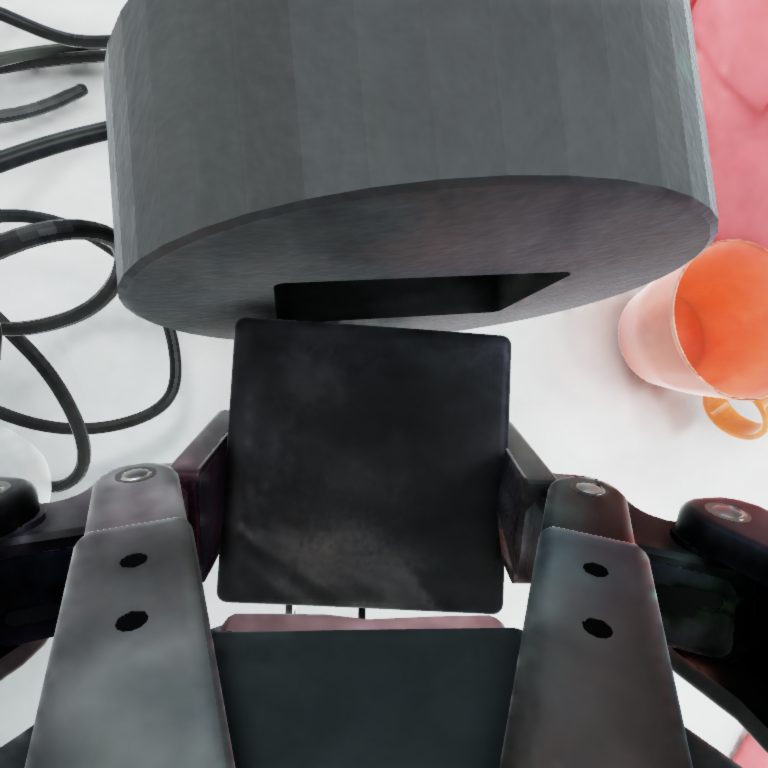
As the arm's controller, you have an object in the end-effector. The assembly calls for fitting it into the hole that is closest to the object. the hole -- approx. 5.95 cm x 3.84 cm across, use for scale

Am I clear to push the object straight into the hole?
No. Tilt the object's tail end 9.3° to the right, pivoting on its leading end. Turn it 8.4° clockwise, as seen from its tail end. Shift the object 9.1 mm to the right and 6.5 mm toward the viewer. Then guide it straight in.

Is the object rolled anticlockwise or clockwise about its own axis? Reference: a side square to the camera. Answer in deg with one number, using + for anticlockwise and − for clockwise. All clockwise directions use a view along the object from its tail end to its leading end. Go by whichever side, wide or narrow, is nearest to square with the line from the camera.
-1.4

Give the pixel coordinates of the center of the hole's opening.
(410, 300)

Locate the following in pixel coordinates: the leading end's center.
(373, 337)

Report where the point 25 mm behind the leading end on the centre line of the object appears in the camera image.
(366, 443)

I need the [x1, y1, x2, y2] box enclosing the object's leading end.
[235, 312, 514, 355]

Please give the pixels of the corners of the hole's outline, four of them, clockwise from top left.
(273, 283), (578, 271), (497, 311), (275, 324)

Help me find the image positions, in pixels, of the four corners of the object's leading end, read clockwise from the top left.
(235, 312), (514, 334), (474, 355), (266, 339)

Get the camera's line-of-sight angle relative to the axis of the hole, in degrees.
78.0

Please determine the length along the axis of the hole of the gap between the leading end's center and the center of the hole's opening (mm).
6.5

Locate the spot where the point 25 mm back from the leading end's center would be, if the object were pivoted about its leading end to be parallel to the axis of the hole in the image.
(383, 443)

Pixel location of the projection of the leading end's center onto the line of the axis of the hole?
(412, 329)

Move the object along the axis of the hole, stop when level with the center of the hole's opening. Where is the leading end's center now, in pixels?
(371, 310)

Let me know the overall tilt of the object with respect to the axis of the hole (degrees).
9.4

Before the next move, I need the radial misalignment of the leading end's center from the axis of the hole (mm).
11.2
